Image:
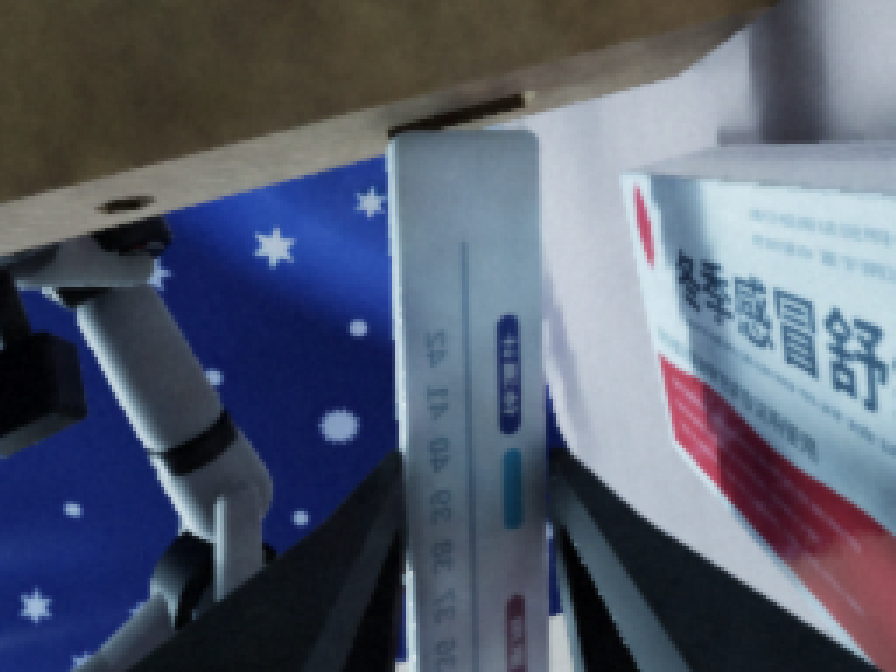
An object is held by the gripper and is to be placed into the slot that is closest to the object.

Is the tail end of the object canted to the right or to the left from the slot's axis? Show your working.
Leading end at (463, 130)
50 mm back along its center line: (471, 384)
If it were straight, that would be at (532, 378)
The difference has a component of 60.5 px to the left
At about 5.02 px/mm, that's 60.5 / 5.02 = 12.1 mm
Its tail end leans asin(12.1 / 50) = 14° that way, so its leading end points to the right
So: left

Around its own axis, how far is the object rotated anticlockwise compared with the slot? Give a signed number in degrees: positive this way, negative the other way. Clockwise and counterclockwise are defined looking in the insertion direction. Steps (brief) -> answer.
Across its leading end, its midline runs from (393, 129) to (528, 132)
Matched to the slot, that would run from (392, 132) to (533, 129)
So it's rolled about 11° clockwise
So: -11

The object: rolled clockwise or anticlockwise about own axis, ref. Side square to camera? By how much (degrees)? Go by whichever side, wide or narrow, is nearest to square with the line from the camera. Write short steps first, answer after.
Across its leading end, its midline runs from (393, 129) to (528, 132)
Square to the camera, that would run from (393, 134) to (535, 127)
So it's rolled about 19° clockwise
So: clockwise, 19°

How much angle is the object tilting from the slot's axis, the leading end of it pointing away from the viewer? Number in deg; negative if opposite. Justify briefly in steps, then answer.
If it were straight, the object would be seen about 77° from end-on
It's seen about 80° from end-on
Its tail end leans 80 - 77 = 3° away from the viewer, so its leading end points toward the viewer
So: -3

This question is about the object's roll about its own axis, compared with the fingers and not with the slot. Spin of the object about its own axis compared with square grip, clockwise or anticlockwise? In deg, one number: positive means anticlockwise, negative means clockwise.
-19

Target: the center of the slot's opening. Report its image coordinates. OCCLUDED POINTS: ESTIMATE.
(461, 117)

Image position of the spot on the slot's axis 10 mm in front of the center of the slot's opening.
(474, 166)

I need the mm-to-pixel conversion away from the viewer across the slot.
1.3

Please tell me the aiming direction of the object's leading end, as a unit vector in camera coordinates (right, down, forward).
[-0.04, -0.99, -0.11]

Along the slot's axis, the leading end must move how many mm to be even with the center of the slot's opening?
3.5 mm

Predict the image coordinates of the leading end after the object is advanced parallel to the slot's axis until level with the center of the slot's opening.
(458, 113)
